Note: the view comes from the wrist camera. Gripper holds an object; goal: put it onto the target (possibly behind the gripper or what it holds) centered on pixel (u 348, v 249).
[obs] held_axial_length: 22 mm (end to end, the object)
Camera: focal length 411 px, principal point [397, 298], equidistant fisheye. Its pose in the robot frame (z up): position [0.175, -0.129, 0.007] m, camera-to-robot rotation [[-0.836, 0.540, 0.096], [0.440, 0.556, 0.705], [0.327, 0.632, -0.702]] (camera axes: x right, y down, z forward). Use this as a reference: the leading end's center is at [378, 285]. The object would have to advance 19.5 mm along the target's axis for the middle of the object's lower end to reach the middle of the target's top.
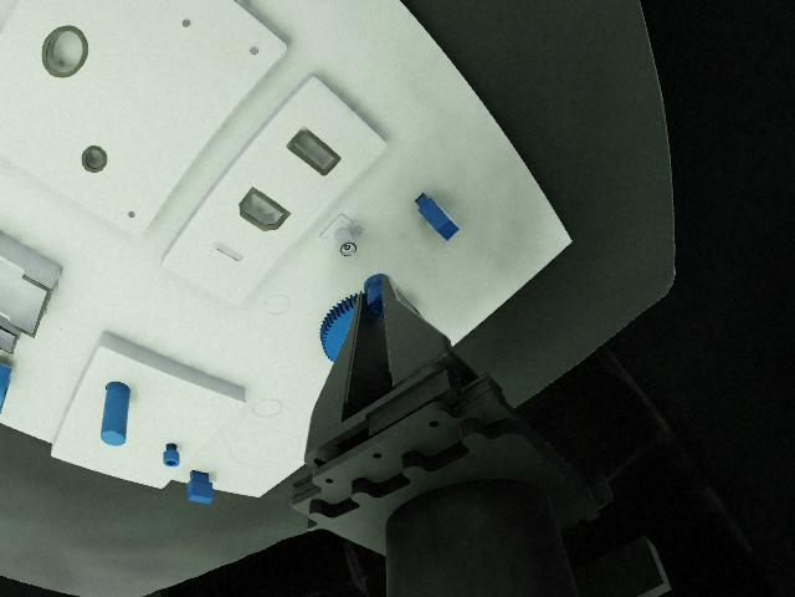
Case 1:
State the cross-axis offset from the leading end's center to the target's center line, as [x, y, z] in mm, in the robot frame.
[3.6, -13.2, 0.0]
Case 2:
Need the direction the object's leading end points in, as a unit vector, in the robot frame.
[-0.12, 0.06, -0.99]
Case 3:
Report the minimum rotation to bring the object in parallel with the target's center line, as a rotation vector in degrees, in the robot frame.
[-4, -7, 0]
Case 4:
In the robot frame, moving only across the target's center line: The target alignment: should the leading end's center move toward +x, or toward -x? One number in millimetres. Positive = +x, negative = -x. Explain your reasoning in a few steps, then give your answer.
Move to the right ≈ -6.1 mm, along [-0.98, 0.20, 0.00]
Move further from the camera ≈ -12.2 mm, along [0.20, 0.98, 0.00]
x: -6.1 × -0.98 + -12.2 × 0.2 = 3.5 mm
So: 3.5
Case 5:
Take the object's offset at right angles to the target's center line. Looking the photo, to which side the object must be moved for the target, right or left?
Left
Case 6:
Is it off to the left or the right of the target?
right
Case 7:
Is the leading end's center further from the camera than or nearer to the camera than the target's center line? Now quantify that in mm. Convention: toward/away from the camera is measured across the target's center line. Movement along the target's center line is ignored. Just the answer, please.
12.2 mm further
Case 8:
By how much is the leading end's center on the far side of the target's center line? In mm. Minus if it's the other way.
12.2
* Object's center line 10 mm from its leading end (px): [381, 298]
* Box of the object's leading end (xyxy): [363, 272, 393, 296]
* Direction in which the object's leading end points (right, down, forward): [-0.20, -0.65, 0.73]
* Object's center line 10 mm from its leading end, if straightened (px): [384, 298]
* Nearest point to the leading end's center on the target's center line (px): [358, 272]
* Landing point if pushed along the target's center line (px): [367, 262]
